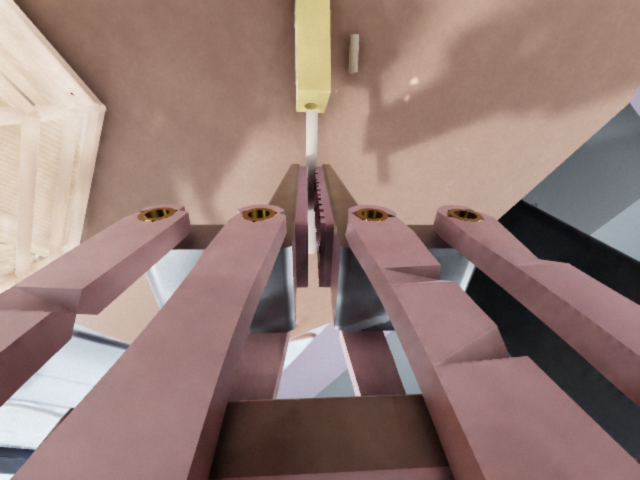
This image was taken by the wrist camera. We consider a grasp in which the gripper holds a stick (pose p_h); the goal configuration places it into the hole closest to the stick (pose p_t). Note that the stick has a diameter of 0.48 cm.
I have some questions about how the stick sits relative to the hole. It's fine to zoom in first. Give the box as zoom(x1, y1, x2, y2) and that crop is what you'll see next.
zoom(250, 60, 370, 180)
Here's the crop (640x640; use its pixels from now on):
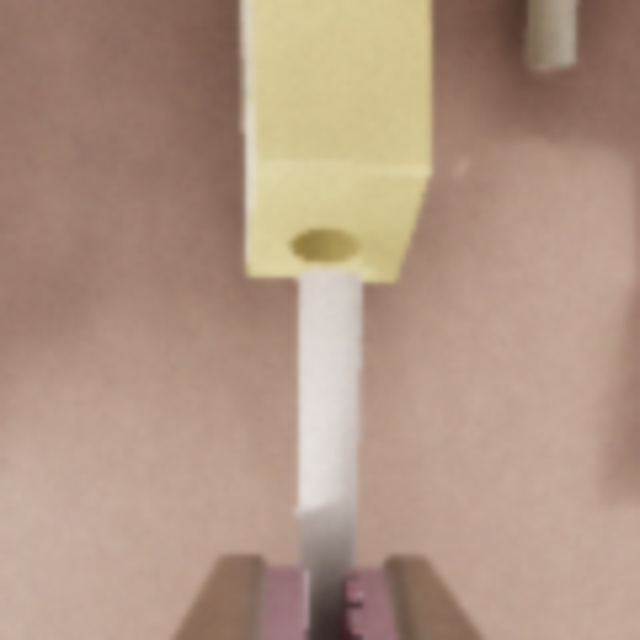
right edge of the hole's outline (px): [361, 246]
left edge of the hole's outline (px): [289, 246]
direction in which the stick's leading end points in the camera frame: [0.02, -0.96, -0.29]
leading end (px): [330, 275]
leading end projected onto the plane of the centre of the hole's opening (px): [329, 228]
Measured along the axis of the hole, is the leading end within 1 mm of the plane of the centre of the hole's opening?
no
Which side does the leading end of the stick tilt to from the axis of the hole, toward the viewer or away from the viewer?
toward
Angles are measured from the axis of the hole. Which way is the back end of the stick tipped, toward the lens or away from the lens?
Away from the lens
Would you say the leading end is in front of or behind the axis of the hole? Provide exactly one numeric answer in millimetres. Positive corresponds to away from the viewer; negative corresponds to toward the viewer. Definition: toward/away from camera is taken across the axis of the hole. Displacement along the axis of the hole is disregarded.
-3
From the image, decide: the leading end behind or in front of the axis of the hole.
in front
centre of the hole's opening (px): [325, 246]
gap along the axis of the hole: 4 mm
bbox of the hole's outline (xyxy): [289, 228, 361, 263]
